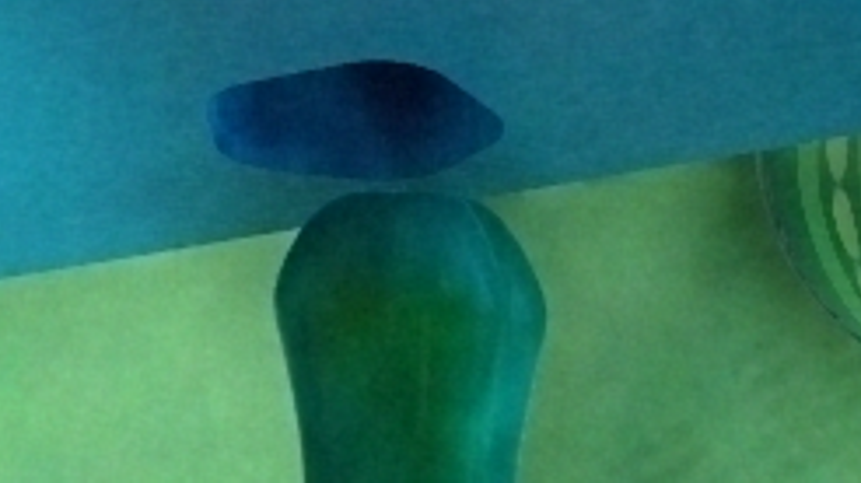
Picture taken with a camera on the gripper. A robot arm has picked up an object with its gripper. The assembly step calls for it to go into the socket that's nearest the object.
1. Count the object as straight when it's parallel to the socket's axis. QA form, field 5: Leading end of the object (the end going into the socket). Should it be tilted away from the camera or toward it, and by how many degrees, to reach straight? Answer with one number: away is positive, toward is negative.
12°

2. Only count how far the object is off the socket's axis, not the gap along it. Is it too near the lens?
No

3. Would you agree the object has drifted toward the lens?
No
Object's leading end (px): (407, 195)
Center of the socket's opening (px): (354, 124)
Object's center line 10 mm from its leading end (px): (405, 353)
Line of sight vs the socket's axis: 67°
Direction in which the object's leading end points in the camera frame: [0.00, -0.94, 0.34]
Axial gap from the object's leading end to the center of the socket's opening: 2.1 mm
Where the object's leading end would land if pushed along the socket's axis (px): (407, 164)
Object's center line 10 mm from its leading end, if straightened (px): (407, 346)
